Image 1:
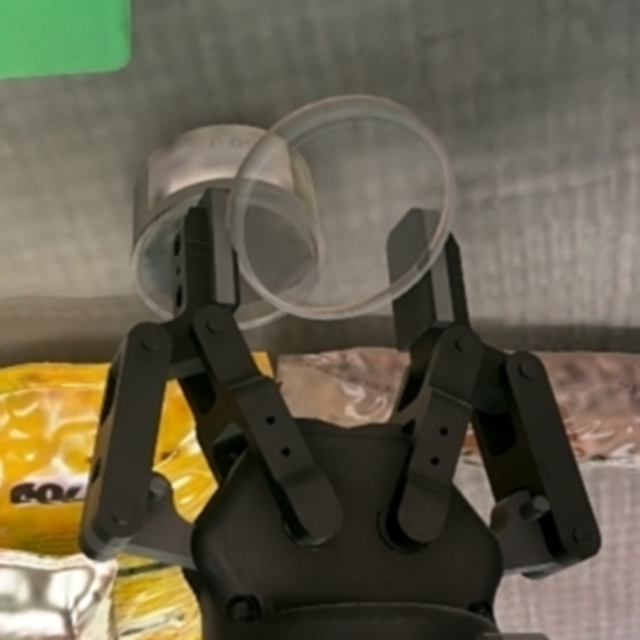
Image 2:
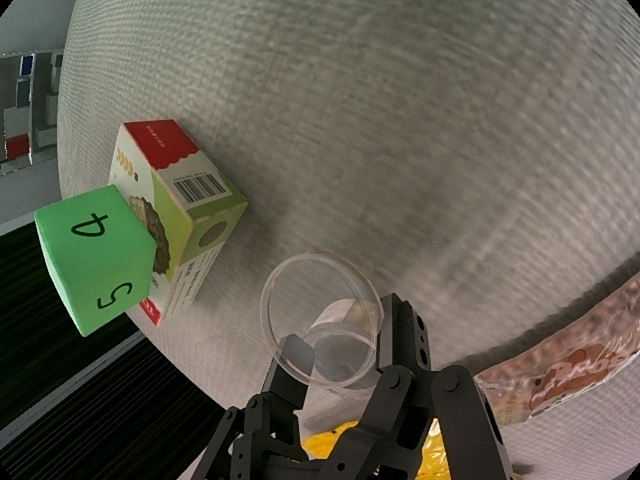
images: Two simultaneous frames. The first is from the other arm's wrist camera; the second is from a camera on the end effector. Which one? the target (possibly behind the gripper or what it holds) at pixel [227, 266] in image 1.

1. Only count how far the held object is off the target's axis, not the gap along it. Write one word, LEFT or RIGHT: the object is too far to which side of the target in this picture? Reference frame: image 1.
RIGHT
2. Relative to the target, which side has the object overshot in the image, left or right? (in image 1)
Right
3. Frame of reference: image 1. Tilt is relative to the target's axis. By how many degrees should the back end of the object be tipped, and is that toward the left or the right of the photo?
12°, toward the left.
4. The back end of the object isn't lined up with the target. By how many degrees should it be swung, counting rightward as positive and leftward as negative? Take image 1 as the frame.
-12°
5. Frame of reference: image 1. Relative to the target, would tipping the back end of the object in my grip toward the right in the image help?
No
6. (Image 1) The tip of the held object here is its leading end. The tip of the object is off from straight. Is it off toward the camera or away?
away
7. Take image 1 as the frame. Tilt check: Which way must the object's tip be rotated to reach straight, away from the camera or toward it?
The tip must be rotated 19° toward the camera.
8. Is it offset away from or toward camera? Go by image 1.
Toward
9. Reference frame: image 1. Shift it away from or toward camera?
Away
